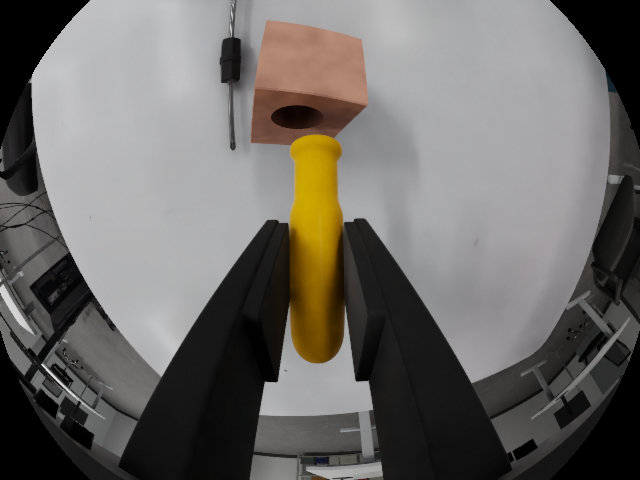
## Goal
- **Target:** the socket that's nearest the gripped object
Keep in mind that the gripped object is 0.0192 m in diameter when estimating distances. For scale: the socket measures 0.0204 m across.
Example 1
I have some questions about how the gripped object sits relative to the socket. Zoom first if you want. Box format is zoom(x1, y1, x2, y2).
zoom(120, 50, 430, 360)
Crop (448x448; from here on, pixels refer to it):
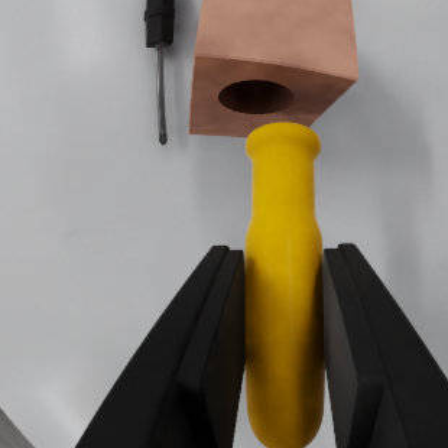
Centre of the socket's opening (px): (256, 98)
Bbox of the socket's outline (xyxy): [218, 79, 294, 114]
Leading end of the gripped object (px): (283, 140)
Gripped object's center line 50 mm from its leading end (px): (284, 340)
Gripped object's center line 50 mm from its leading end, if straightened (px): (282, 335)
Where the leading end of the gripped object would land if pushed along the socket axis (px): (283, 98)
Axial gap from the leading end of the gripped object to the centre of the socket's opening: 1.24 cm
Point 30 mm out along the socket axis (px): (253, 206)
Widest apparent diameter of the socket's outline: 76 px
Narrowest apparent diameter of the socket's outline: 34 px
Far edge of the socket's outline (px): (257, 114)
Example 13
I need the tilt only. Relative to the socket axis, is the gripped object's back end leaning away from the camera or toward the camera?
Toward
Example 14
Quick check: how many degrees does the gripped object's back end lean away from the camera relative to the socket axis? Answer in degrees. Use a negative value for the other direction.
-10
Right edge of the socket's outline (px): (294, 99)
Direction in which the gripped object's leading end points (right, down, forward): [-0.01, -0.99, 0.13]
